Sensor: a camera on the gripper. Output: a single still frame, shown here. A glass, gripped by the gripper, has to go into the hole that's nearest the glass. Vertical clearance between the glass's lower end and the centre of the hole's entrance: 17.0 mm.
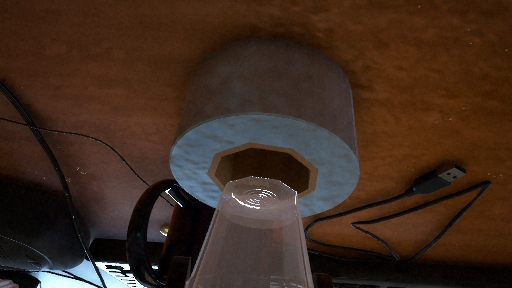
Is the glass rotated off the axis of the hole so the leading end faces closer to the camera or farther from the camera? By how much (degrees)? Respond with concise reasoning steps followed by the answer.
If it were straight, the glass would be seen about 60° from end-on
It's seen about 62° from end-on
Its tail end leans 62 - 60 = 2° farther from the camera, so its leading end points closer to the camera
Answer: 2° closer
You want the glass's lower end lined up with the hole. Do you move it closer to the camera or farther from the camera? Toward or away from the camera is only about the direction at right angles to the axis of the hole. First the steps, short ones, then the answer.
Leading end at (259, 195), hole at (262, 177)
Gap along the axis ≈ 17.0 mm
Pushed straight in, it lands at (262, 163)
Its miss has a component of 13.9 px closer to the camera
Scale that way ≈ 1.17 px/mm
Offset = 13.9 / 1.17 = 11.9 mm
Answer: Farther
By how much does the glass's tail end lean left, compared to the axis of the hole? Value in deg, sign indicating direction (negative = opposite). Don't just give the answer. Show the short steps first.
Leading end at (259, 195)
30 mm back along its center line: (253, 264)
If it were straight, that would be at (253, 263)
The difference has a component of 0.5 px right
At about 2.58 px/mm, that's 0.5 / 2.58 = 0.2 mm
Its tail end leans asin(0.2 / 30) = 0° that way
Answer: 0
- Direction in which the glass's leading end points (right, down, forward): [0.09, -0.81, 0.58]
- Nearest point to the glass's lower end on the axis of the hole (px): (259, 208)
